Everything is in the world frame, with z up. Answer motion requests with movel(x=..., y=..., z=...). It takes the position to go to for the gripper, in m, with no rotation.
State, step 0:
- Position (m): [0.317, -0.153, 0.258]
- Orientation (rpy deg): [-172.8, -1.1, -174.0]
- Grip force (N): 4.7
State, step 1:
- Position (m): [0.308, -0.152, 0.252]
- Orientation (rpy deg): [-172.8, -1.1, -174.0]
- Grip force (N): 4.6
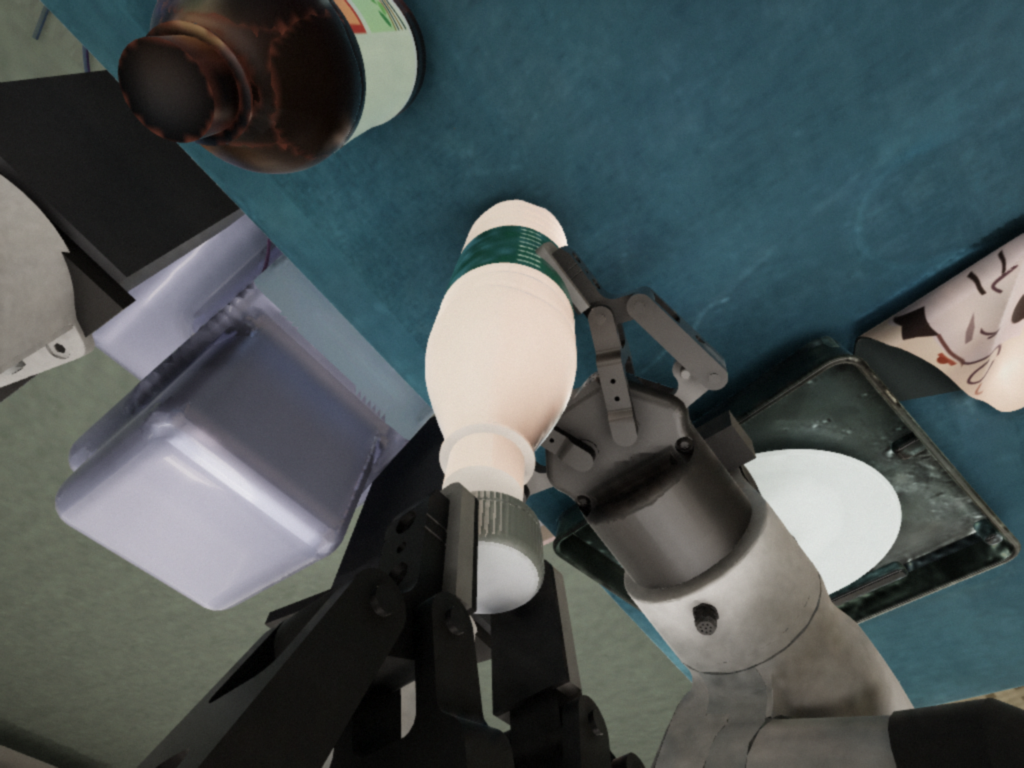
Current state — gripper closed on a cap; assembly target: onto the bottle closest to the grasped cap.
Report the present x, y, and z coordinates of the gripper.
[0.308, -0.152, 0.252]

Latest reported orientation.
[-172.8, -1.1, -174.0]

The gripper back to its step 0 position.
movel(x=0.317, y=-0.153, z=0.258)

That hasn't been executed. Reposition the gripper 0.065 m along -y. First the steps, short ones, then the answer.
Now at [0.308, -0.152, 0.252]
Move by [0.000, -0.065, 0.000]
x: 0.308 + 0.000 = 0.308
y: -0.152 - 0.065 = -0.217
z: 0.252 + 0.000 = 0.252
=> movel(x=0.308, y=-0.217, z=0.252)
